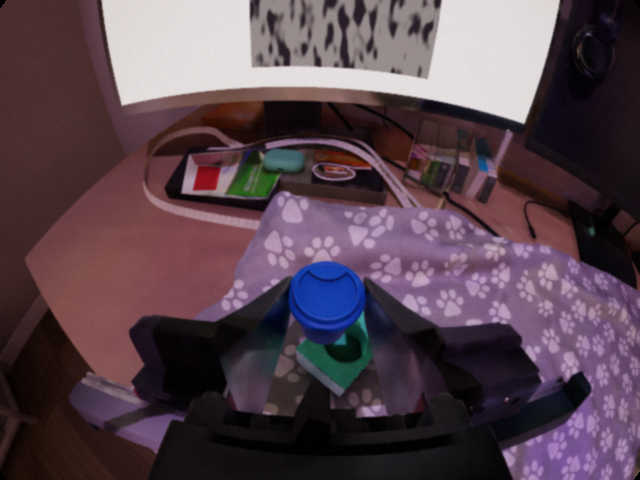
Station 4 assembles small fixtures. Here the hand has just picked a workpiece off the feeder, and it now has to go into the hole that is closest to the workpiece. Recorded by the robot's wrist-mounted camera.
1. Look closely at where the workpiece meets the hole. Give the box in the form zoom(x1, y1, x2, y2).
zoom(250, 240, 410, 400)
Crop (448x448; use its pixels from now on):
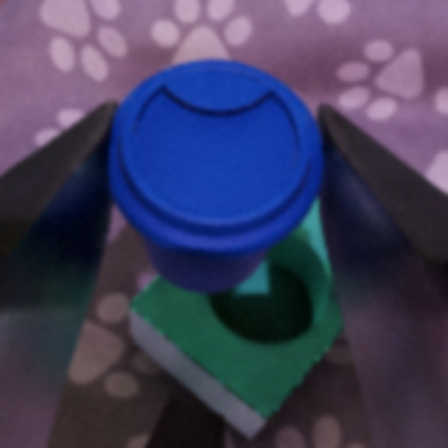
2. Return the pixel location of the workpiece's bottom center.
[205, 237]
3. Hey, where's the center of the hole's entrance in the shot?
[268, 284]
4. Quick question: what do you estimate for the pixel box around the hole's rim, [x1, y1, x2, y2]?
[206, 229, 328, 343]
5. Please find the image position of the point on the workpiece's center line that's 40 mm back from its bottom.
[215, 149]
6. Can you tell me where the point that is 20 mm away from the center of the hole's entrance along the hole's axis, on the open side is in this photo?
[277, 261]
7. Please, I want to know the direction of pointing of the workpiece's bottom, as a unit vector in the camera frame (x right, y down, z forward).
[-0.03, 0.64, 0.77]
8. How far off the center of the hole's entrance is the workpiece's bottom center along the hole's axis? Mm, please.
48.9 mm
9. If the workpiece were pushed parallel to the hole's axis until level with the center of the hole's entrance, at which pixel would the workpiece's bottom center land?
[198, 299]
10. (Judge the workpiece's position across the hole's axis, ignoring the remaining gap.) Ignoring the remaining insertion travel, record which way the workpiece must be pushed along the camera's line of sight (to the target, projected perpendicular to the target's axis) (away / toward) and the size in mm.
Away, 9.1 mm
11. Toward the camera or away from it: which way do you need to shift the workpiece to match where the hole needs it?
Away
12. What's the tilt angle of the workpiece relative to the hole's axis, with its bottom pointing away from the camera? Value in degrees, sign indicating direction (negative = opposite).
-1
